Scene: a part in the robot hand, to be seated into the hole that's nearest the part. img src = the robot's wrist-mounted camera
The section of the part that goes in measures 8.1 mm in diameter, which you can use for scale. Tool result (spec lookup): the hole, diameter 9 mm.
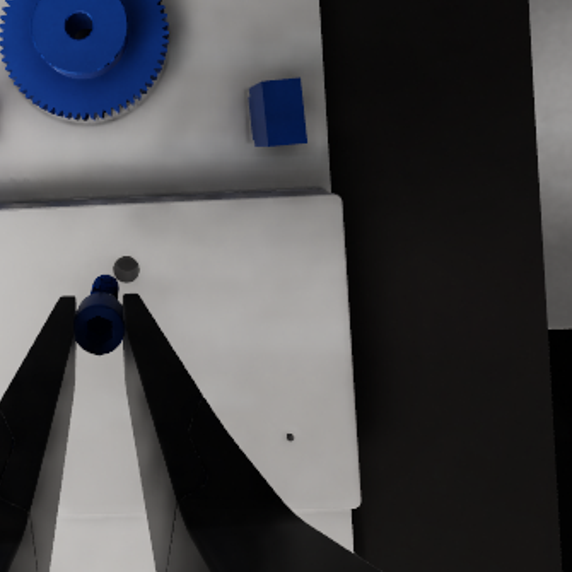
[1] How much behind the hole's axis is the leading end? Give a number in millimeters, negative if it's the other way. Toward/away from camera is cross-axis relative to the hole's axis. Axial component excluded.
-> 1.7
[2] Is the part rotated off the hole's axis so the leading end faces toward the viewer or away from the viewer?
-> toward
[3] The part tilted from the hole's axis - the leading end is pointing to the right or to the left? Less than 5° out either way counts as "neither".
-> neither
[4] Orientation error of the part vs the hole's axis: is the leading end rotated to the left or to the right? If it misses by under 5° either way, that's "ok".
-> ok
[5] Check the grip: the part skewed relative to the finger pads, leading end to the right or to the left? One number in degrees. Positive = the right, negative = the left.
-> 5
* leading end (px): [105, 286]
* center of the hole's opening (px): [126, 269]
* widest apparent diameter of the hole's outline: 26 px
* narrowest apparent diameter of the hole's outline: 26 px
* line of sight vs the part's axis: 21°
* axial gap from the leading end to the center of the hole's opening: 16.6 mm
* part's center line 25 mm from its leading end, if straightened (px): [98, 318]
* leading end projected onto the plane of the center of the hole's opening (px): [109, 271]
